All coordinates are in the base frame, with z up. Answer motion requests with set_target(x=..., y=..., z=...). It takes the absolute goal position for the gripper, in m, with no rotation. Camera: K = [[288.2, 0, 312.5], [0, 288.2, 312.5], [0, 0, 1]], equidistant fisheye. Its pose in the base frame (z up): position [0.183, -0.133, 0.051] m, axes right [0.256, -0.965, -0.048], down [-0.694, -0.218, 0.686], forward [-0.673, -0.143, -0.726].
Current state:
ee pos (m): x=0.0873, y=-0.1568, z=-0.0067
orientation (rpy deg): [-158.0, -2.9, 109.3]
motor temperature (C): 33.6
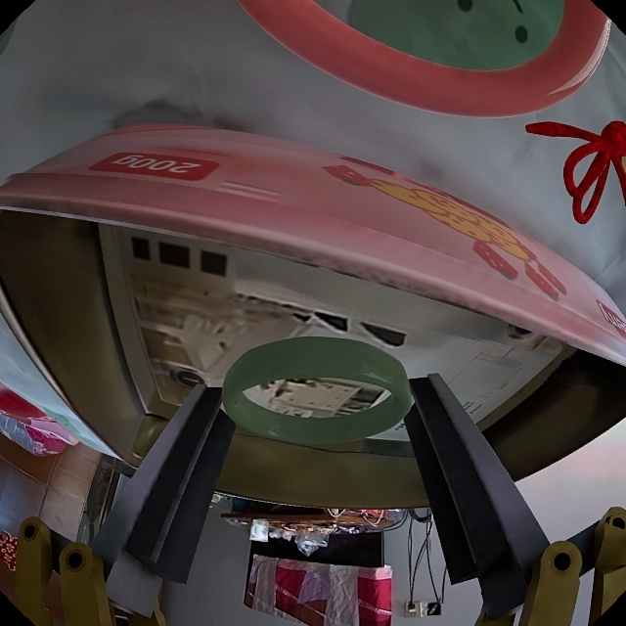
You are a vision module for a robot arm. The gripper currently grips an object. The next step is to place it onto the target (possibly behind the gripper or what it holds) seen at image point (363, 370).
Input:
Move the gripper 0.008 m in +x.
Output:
set_target(x=0.0953, y=-0.1568, z=-0.0067)
